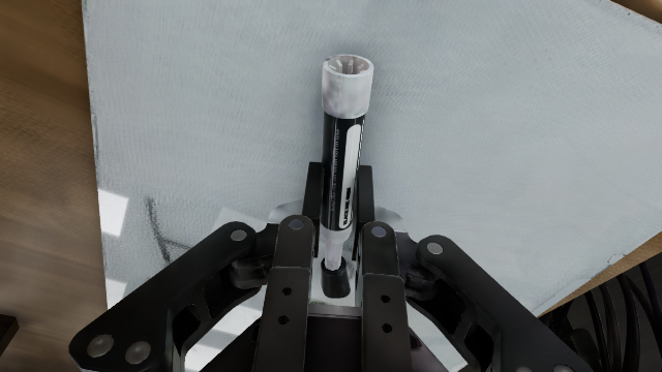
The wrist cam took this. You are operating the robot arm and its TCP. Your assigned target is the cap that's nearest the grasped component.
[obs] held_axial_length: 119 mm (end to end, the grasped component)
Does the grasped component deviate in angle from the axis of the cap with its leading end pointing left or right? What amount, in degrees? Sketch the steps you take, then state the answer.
Leading end at (332, 263)
50 mm back along its center line: (337, 201)
If it were straight, that would be at (326, 201)
The difference has a component of 10.7 px right
At about 2.1 px/mm, that's 10.7 / 2.1 = 5.1 mm
Its tail end leans asin(5.1 / 50) = 6° that way, so its leading end points left
Answer: 6° left

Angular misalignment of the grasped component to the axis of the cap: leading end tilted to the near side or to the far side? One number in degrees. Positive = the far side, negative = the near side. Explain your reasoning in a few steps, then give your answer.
Leading end at (332, 263)
50 mm back along its center line: (337, 201)
If it were straight, that would be at (326, 201)
The difference has a component of 1.3 px to the near side
At about 1.47 px/mm, that's 1.3 / 1.47 = 0.9 mm
Its tail end leans asin(0.9 / 50) = 1° that way, so its leading end points to the far side
Answer: 1

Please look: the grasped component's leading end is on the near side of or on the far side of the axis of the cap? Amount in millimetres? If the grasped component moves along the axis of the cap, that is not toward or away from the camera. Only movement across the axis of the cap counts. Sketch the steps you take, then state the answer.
Leading end at (332, 263), cap at (333, 264)
Gap along the axis ≈ 10.0 mm
Pushed straight in, it lands at (333, 274)
Its miss has a component of 10.1 px to the near side
Scale that way ≈ 1.41 px/mm
Offset = 10.1 / 1.41 = 7.2 mm
Answer: 7.2 mm to the near side

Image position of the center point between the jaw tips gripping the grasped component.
(339, 181)

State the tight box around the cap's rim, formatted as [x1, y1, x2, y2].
[325, 257, 342, 271]

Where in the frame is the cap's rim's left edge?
(325, 264)

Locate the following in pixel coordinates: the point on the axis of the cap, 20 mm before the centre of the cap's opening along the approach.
(331, 242)

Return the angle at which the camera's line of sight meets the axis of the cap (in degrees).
36
